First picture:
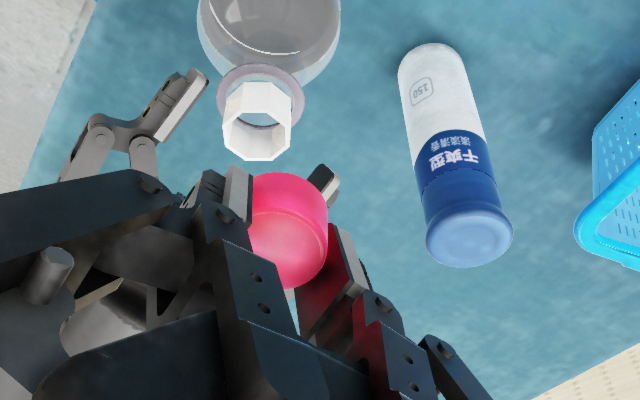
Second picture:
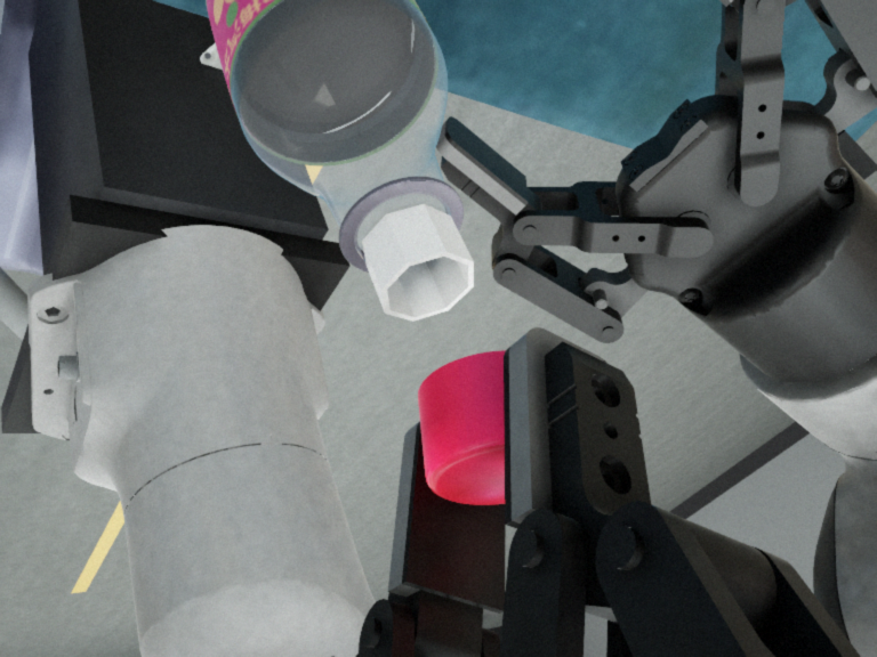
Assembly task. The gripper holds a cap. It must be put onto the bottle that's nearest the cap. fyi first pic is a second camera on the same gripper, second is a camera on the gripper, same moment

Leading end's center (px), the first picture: (279, 214)
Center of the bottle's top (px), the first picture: (256, 136)
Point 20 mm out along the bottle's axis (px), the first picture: (251, 175)
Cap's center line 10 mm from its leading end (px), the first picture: (276, 233)
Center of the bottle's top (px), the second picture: (428, 288)
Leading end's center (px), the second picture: (491, 390)
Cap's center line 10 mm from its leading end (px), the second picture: (498, 434)
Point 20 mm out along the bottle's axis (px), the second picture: (457, 354)
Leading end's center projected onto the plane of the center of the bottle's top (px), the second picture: (432, 260)
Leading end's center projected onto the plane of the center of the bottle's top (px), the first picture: (284, 139)
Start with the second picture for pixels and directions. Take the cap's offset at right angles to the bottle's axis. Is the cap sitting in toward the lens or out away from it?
in
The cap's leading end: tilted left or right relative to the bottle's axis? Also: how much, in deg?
14 degrees right
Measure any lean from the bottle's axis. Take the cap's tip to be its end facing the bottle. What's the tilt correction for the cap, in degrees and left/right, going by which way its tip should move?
14° left
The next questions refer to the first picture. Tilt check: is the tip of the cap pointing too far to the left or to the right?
right
